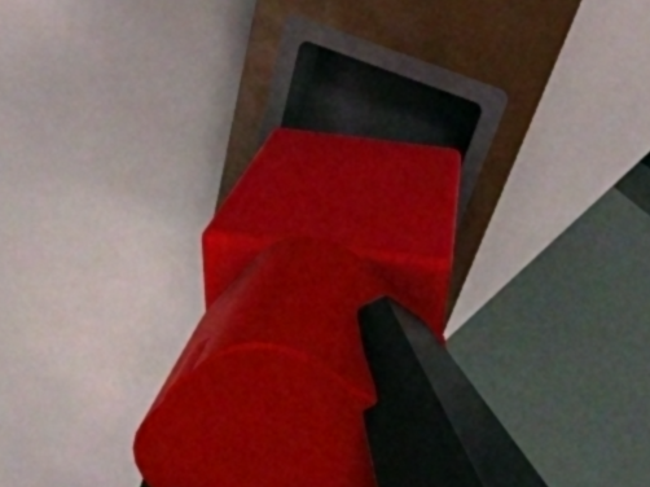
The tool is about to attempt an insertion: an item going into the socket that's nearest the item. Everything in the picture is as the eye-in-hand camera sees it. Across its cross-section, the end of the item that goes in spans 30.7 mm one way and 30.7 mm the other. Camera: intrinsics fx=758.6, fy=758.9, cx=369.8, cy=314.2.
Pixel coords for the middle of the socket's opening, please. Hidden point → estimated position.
(364, 161)

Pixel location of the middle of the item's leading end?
(359, 223)

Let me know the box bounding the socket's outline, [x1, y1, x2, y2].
[261, 38, 484, 270]

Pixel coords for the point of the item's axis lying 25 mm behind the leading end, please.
(334, 301)

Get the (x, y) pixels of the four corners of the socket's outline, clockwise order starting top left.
(300, 38), (484, 105), (421, 270), (261, 209)

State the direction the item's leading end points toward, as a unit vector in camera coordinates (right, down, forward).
[0.13, -0.55, 0.83]

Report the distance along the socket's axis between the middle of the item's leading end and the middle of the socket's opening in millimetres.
5 mm

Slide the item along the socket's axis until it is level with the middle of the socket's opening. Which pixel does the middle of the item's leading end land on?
(367, 212)

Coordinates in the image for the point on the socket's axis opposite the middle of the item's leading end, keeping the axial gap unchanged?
(357, 171)

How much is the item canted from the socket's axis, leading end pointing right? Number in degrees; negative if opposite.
-6

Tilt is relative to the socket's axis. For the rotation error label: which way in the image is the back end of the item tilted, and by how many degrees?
Right, 6°

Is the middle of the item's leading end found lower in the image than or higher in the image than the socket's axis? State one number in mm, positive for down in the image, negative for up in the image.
+9

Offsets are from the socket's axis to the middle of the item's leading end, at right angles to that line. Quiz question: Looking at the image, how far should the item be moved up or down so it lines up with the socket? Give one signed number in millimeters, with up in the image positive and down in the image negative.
+9 mm

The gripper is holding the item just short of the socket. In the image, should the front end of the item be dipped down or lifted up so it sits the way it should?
down

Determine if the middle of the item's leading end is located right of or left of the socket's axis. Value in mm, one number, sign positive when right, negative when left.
0

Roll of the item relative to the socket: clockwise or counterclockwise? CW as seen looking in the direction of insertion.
Counterclockwise

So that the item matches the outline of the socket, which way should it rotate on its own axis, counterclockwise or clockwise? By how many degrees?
12° clockwise

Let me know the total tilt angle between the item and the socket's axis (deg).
7
